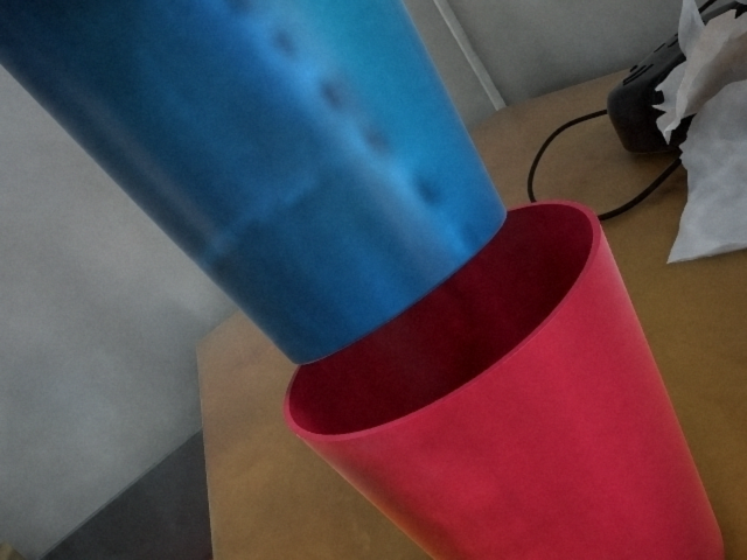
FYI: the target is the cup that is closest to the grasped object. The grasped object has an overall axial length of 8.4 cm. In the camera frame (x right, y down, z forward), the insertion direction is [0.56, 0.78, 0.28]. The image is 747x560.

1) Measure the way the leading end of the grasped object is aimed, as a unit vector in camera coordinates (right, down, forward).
[0.58, 0.81, 0.13]
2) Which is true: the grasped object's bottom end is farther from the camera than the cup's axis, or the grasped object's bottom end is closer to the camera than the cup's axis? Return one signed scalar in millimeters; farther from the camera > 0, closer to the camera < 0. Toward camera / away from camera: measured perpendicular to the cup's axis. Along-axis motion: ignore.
5
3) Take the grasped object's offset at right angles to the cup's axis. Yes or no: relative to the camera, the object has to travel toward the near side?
Yes
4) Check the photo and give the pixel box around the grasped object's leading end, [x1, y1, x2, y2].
[292, 211, 508, 367]
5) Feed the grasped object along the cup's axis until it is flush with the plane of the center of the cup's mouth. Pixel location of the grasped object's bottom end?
(412,306)
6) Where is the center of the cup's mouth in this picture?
(427,305)
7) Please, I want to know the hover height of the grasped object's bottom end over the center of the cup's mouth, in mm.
6 mm
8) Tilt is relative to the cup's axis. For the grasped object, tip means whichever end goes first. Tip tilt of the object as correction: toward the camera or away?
As correction, the tip should be tilted 8.7° away from the camera.
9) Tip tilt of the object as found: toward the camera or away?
As found, the tip is tilted 8.7° toward the camera.
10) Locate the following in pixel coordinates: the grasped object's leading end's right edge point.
(503,210)
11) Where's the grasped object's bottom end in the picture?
(397,285)
